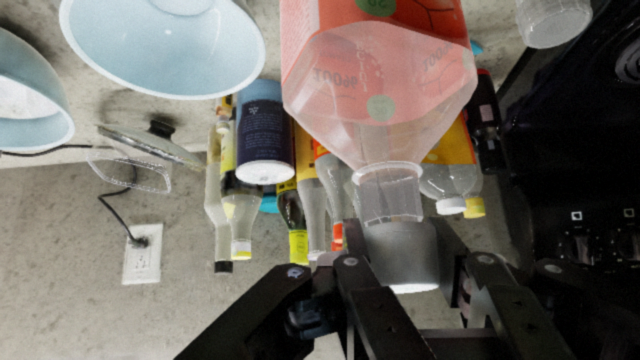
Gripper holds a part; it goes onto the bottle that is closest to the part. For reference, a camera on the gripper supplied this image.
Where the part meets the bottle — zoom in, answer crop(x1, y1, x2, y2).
crop(320, 160, 460, 300)
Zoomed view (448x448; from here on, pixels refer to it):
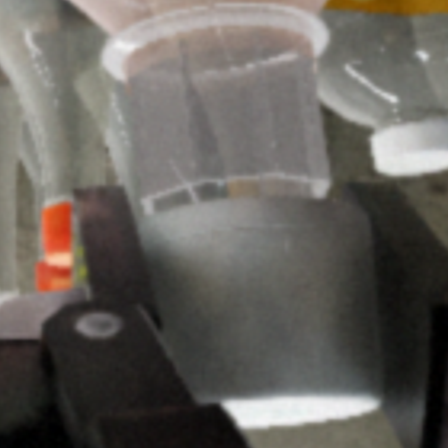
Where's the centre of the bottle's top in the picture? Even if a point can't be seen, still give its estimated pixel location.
(234, 199)
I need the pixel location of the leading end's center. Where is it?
(242, 230)
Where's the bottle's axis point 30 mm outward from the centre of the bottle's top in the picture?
(262, 424)
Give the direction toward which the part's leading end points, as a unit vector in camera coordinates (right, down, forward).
[-0.03, -0.92, 0.39]
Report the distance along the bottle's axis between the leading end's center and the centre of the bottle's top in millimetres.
5.7 mm
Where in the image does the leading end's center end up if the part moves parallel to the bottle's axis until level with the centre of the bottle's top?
(237, 188)
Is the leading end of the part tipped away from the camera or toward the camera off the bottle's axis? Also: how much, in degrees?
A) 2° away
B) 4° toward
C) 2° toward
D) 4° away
D
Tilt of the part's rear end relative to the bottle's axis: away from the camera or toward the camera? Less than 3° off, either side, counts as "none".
toward
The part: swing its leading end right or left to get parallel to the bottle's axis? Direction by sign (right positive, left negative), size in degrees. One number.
-1
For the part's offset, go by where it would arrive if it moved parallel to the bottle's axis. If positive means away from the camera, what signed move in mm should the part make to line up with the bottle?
+6.2 mm
